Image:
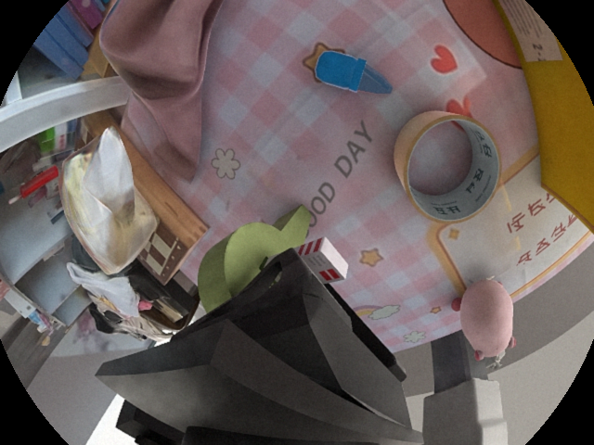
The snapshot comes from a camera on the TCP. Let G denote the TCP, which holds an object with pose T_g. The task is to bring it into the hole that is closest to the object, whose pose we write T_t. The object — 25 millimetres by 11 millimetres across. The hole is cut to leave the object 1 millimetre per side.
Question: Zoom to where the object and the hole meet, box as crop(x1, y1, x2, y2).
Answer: crop(240, 210, 360, 330)
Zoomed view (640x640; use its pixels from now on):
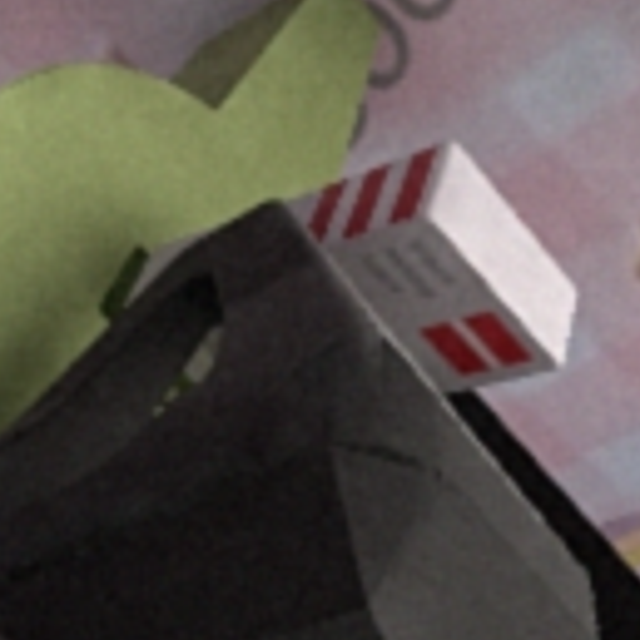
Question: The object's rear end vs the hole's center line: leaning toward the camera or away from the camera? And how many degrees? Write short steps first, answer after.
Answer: If it were straight, the object would be seen about 49° from end-on
It's seen about 44° from end-on
Its rear end leans 49 - 44 = 5° toward the camera, so its leading end points away from the camera
=> toward, 5 deg
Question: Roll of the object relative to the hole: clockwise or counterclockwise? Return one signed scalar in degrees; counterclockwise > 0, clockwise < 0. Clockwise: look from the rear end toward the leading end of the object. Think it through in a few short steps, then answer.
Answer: Across its leading end, its midline runs from (134, 278) to (265, 401)
Matched to the hole, that would run from (138, 272) to (262, 407)
So it's rolled about 5° counterclockwise
=> 5
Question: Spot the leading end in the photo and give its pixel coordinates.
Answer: (202, 342)
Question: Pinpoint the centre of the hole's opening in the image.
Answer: (188, 348)
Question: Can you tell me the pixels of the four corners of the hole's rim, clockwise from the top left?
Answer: (137, 241), (269, 382), (240, 454), (97, 309)
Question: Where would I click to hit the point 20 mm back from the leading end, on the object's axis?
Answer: (320, 311)
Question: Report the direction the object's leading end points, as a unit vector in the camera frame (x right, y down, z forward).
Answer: [-0.73, 0.33, 0.60]
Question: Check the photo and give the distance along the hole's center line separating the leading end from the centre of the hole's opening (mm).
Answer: 2.8 mm
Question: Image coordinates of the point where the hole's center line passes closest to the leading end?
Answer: (204, 342)
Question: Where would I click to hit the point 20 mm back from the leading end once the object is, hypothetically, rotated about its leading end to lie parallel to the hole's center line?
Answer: (324, 292)
